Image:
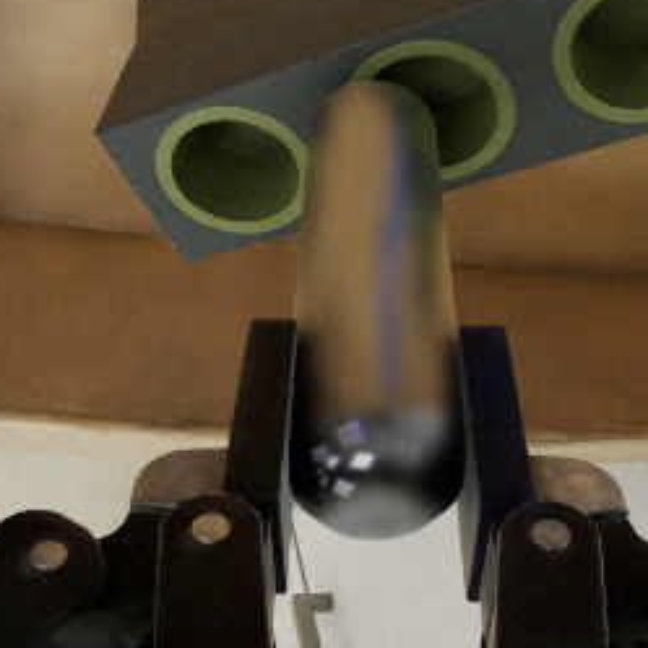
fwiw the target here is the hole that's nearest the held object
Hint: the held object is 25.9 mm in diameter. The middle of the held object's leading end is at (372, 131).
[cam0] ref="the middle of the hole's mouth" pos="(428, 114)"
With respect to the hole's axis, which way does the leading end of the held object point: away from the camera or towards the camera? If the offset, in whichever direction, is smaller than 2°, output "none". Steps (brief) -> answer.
If it were straight, the held object would be seen about 37° from end-on
It's seen about 33° from end-on
Its tail end leans 37 - 33 = 4° towards the camera, so its leading end points away from the camera
=> away
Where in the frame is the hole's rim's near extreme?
(433, 55)
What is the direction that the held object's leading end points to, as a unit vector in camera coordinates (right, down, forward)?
[-0.05, -0.54, 0.84]
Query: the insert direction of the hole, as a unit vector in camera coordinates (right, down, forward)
[0.02, -0.60, 0.80]
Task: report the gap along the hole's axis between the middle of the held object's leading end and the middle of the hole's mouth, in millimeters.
6.1
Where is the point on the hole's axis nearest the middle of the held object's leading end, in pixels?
(428, 131)
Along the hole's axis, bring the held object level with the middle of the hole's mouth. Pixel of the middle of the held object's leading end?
(374, 113)
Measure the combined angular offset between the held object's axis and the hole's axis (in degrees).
5
